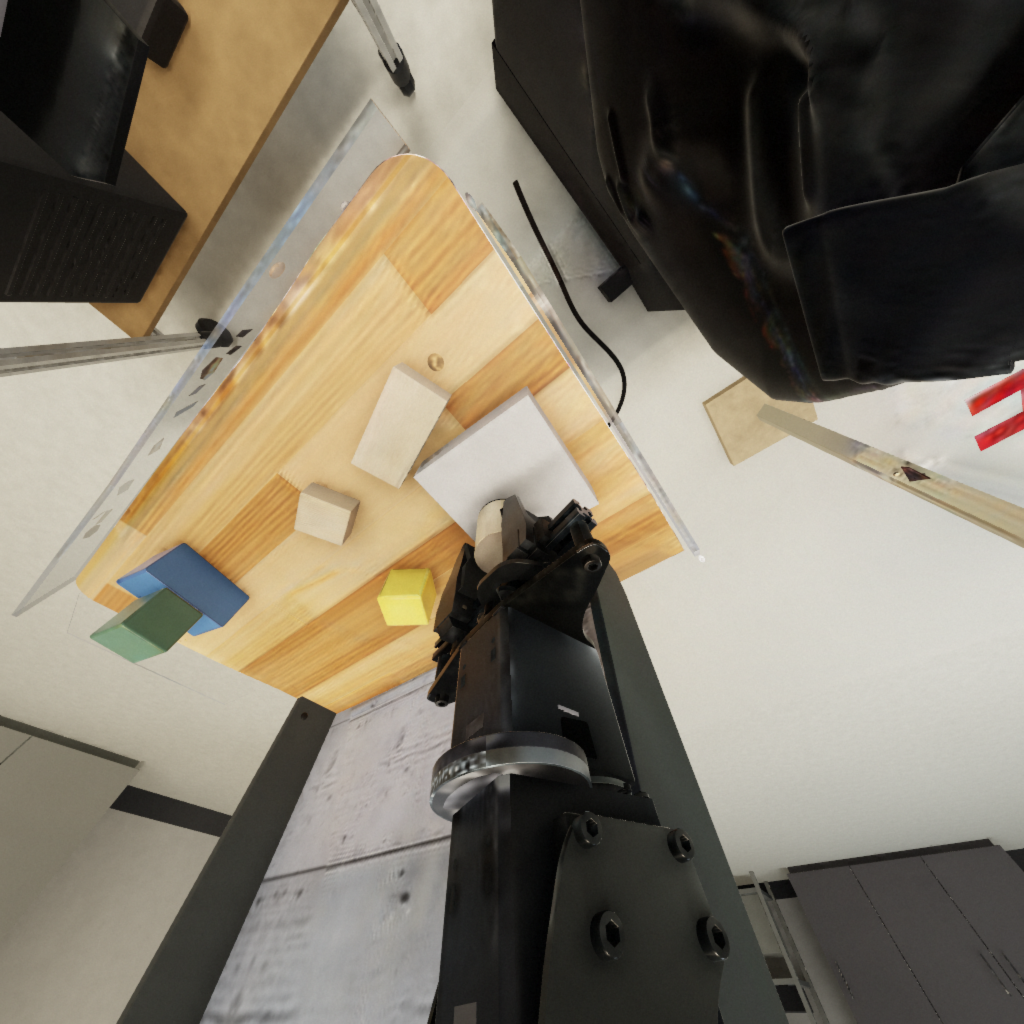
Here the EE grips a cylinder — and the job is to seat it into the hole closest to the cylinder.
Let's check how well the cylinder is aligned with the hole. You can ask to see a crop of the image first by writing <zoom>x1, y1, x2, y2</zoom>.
<zoom>440, 460, 540, 560</zoom>
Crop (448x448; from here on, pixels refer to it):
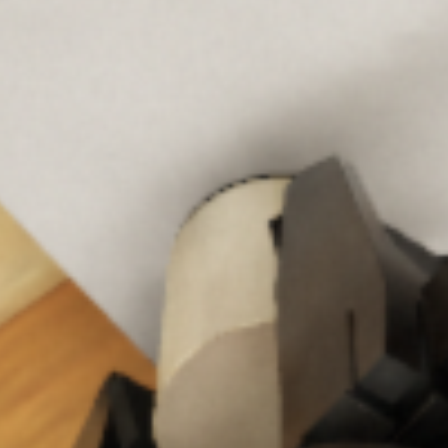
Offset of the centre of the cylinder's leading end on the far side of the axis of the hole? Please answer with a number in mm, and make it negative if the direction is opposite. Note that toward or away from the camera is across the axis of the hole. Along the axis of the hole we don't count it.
-3.1
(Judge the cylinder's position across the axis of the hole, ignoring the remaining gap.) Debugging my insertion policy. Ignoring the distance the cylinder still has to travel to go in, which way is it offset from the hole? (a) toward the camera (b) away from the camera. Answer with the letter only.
a
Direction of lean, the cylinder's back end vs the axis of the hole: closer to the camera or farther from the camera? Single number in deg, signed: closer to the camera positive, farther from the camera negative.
1
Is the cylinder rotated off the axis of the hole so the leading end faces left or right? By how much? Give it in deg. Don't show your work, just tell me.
3° left
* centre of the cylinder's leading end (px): (283, 277)
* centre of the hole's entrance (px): (285, 273)
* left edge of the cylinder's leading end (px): (167, 273)
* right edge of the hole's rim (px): (399, 280)
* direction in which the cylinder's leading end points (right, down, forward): [-0.04, -0.52, 0.85]
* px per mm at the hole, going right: 7.6
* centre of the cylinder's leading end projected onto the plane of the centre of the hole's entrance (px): (284, 253)
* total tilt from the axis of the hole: 3°
